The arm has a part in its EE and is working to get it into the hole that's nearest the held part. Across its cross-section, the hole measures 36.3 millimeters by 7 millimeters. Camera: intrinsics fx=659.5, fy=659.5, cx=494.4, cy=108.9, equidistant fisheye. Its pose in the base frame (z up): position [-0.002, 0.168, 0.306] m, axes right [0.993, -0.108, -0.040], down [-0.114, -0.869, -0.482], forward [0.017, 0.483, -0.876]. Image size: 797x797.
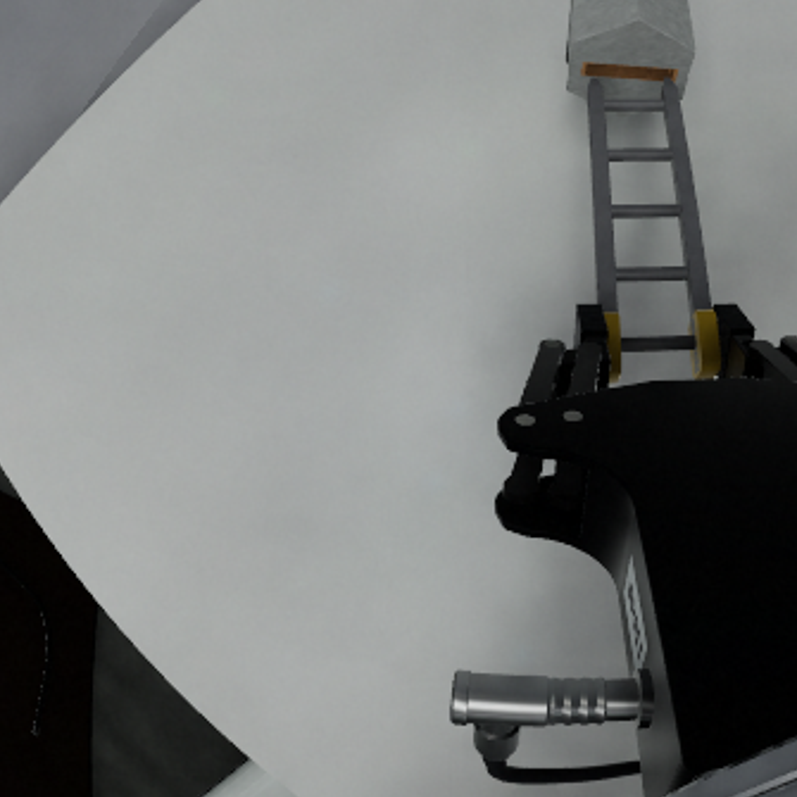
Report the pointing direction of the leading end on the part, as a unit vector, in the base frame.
[0.14, 0.96, -0.22]
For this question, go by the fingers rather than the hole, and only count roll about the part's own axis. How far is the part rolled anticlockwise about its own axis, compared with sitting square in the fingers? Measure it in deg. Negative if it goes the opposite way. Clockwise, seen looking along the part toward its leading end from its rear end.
+2
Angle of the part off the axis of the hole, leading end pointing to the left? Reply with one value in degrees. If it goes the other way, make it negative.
+3
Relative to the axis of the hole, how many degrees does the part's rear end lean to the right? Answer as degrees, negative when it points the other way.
+3
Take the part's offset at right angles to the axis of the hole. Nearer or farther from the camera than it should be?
nearer
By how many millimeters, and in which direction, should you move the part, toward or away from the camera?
3.6 mm away from the camera
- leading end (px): (630, 78)
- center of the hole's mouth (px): (629, 72)
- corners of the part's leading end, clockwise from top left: (590, 76), (670, 76), (669, 81), (590, 81)
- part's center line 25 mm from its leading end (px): (636, 127)
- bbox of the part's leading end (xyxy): [590, 76, 670, 81]
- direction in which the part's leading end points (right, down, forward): [0.05, -0.75, 0.66]
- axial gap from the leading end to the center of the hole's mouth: 7.3 mm
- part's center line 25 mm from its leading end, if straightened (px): (632, 127)
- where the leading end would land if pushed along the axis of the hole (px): (629, 66)
